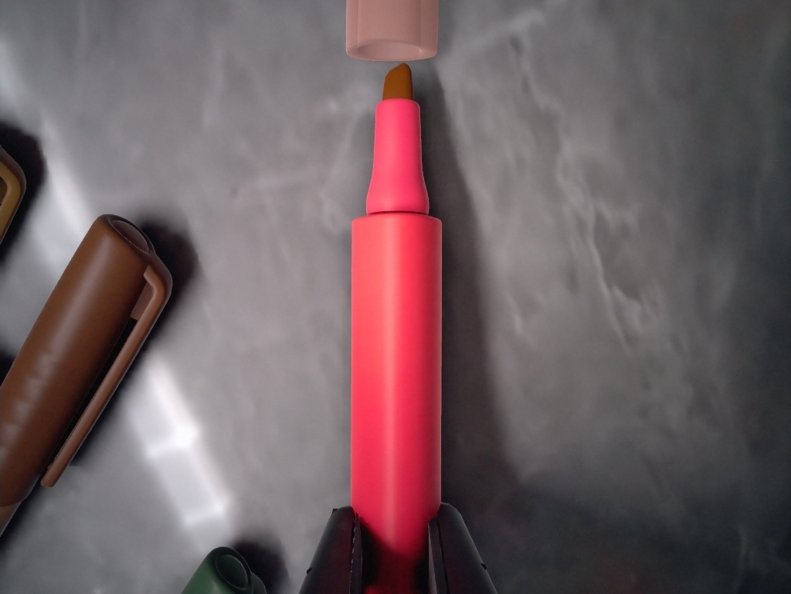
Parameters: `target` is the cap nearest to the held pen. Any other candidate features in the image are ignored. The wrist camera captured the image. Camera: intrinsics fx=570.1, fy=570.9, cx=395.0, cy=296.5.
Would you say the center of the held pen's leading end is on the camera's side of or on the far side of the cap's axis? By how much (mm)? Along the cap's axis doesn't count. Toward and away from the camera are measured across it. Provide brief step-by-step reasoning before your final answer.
Leading end at (400, 62), cap at (389, 51)
Gap along the axis ≈ 1.7 mm
Pushed straight in, it lands at (400, 51)
Its miss has a component of 0.7 px towards the camera
Scale that way ≈ 1.44 px/mm
Offset = 0.7 / 1.44 = 0.5 mm
Final answer: 0.5 mm to the camera's side
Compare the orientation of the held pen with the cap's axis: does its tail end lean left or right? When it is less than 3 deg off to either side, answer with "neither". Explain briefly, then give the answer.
Leading end at (400, 62)
50 mm back along its center line: (399, 359)
If it were straight, that would be at (394, 349)
The difference has a component of 4.3 px right
At about 5.66 px/mm, that's 4.3 / 5.66 = 0.8 mm
Its tail end leans asin(0.8 / 50) = 1° that way, so its leading end points left
Final answer: neither
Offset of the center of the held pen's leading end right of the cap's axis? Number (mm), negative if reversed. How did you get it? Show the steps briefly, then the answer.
Leading end at (400, 62), cap at (389, 51)
Gap along the axis ≈ 1.7 mm
Pushed straight in, it lands at (400, 51)
Its miss has a component of 11.6 px right
Scale that way ≈ 5.94 px/mm
Offset = 11.6 / 5.94 = 2.0 mm
Final answer: 2.0
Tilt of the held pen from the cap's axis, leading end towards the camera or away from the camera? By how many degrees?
10 deg away
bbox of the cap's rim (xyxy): [357, 43, 420, 59]
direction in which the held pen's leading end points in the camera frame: [0.00, -1.00, -0.01]
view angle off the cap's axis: 77 deg
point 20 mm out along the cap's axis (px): (387, 173)
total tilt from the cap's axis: 10 deg
